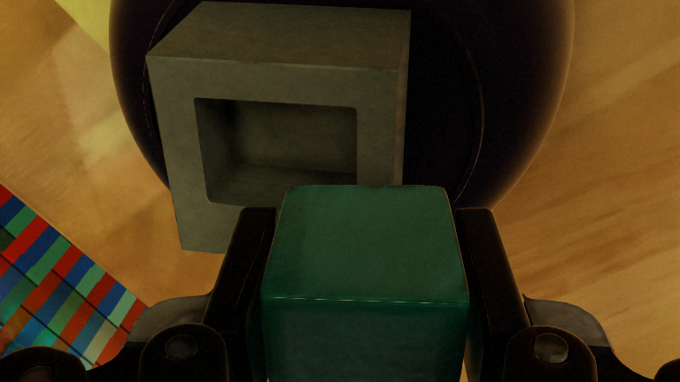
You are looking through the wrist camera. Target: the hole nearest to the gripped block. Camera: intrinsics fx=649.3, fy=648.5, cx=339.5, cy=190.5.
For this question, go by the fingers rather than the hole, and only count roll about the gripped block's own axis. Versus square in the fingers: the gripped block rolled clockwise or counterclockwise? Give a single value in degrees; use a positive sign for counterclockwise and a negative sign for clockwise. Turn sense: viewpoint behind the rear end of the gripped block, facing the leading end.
-1
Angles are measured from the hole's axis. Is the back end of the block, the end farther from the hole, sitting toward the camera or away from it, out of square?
Toward the camera
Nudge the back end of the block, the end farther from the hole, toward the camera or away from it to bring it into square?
Away from it
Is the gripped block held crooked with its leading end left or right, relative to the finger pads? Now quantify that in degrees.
1 deg right
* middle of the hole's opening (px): [277, 159]
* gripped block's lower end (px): [366, 231]
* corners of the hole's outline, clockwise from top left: [192, 96], [357, 107], [356, 216], [208, 203]
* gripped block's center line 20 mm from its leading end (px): [364, 297]
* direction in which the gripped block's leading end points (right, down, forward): [0.05, -0.56, 0.83]
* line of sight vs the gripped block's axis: 37 deg
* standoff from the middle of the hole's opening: 23 mm
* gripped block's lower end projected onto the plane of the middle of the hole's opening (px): [379, 173]
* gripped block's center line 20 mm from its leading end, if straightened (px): [353, 297]
